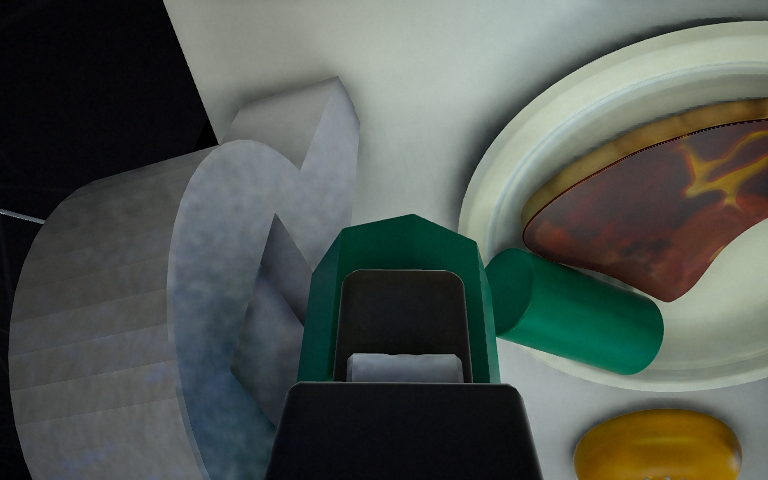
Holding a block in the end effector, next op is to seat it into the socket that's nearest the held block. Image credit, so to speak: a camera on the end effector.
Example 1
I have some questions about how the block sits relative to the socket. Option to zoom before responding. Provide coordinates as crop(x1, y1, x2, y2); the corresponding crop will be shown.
crop(190, 90, 580, 480)
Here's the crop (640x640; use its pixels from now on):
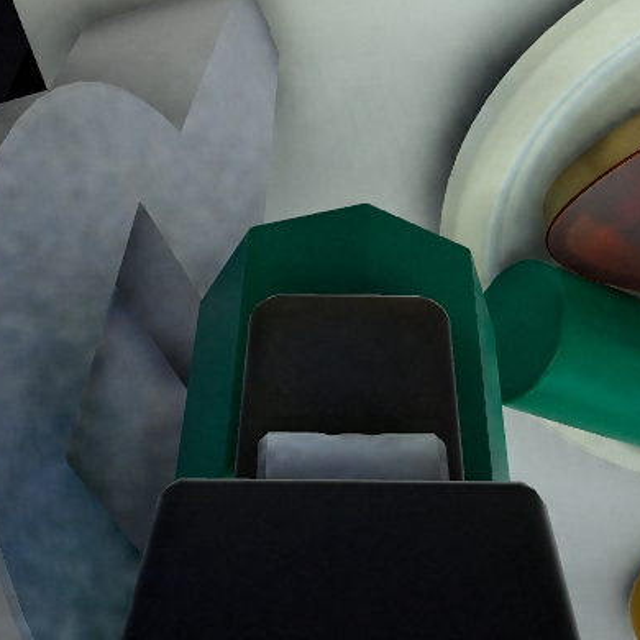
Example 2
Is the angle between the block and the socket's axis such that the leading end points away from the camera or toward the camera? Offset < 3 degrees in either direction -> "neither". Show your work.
If it were straight, the block would be seen about 65° from end-on
It's seen about 71° from end-on
Its tail end leans 71 - 65 = 6° away from the camera, so its leading end points toward the camera
So: toward
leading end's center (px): x=205, y=450
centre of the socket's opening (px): x=177, y=418
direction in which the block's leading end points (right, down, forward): [-0.96, 0.20, 0.21]
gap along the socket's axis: 3.1 mm
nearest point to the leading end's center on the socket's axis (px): x=199, y=414
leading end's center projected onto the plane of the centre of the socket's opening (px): x=183, y=454
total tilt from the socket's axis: 6 degrees
